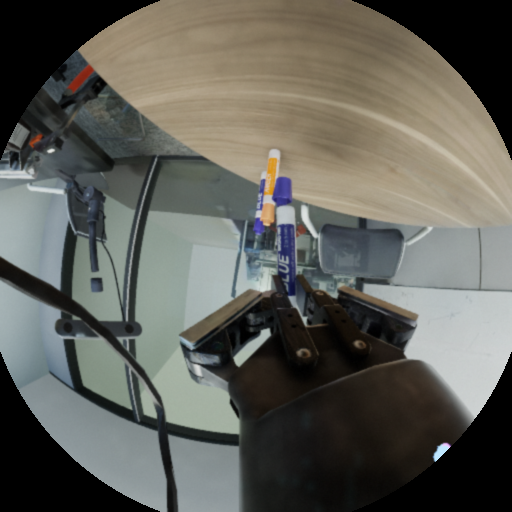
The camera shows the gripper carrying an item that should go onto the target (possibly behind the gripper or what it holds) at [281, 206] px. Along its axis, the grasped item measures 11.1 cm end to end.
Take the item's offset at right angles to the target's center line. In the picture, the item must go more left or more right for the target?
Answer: More left
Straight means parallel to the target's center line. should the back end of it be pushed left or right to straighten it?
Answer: left
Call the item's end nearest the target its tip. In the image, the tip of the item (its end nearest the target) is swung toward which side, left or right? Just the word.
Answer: left
